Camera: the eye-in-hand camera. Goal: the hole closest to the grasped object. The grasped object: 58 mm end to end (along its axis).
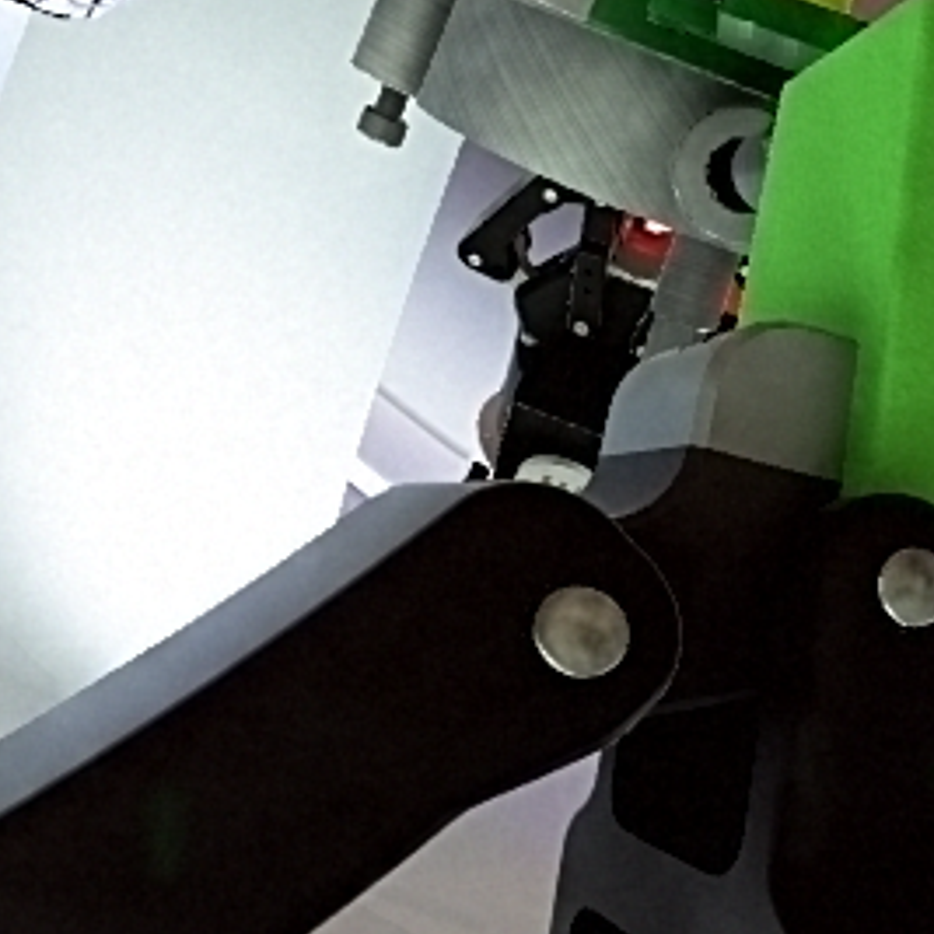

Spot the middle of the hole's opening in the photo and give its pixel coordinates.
(743, 175)

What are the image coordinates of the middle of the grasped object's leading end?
(769, 173)

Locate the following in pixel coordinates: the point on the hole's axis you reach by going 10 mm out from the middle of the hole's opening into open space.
(746, 175)

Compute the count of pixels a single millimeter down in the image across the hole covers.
7.0

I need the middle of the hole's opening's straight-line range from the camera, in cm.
15.9 cm

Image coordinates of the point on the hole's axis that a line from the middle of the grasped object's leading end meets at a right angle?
(751, 176)

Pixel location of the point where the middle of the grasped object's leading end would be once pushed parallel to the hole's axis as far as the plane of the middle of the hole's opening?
(759, 172)

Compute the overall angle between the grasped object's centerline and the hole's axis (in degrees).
26°

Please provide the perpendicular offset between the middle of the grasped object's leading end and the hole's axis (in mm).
2.2 mm
